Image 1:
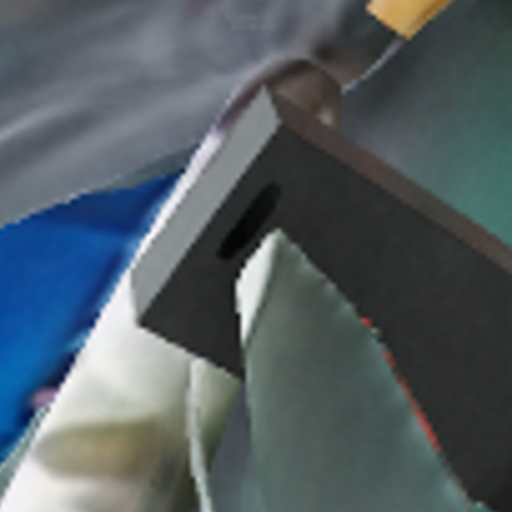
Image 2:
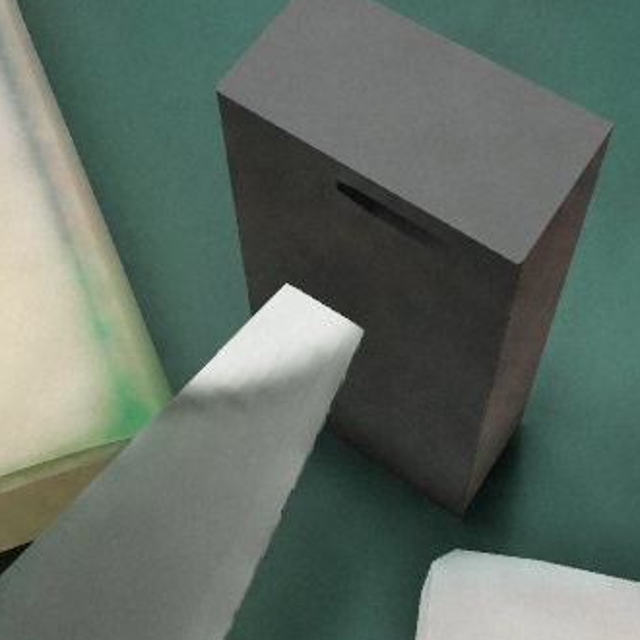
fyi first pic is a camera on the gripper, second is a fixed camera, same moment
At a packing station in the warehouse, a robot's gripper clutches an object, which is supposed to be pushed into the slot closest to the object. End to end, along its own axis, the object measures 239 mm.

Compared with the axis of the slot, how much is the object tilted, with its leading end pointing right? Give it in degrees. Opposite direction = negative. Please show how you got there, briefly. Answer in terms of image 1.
Leading end at (260, 258)
30 mm back along its center line: (321, 380)
If it were straight, that would be at (296, 388)
The difference has a component of 26.5 px right
At about 10.42 px/mm, that's 26.5 / 10.42 = 2.5 mm
Its rear end leans asin(2.5 / 30) = 5° that way, so its leading end points left
So: -5
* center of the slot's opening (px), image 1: (250, 222)
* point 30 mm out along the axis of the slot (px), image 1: (281, 335)
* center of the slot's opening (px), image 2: (391, 218)
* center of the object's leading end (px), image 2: (325, 307)
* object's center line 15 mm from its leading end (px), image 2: (231, 455)
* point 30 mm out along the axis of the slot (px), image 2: (189, 489)
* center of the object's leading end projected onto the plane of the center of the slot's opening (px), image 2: (391, 218)
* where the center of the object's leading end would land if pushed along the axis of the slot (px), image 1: (250, 222)
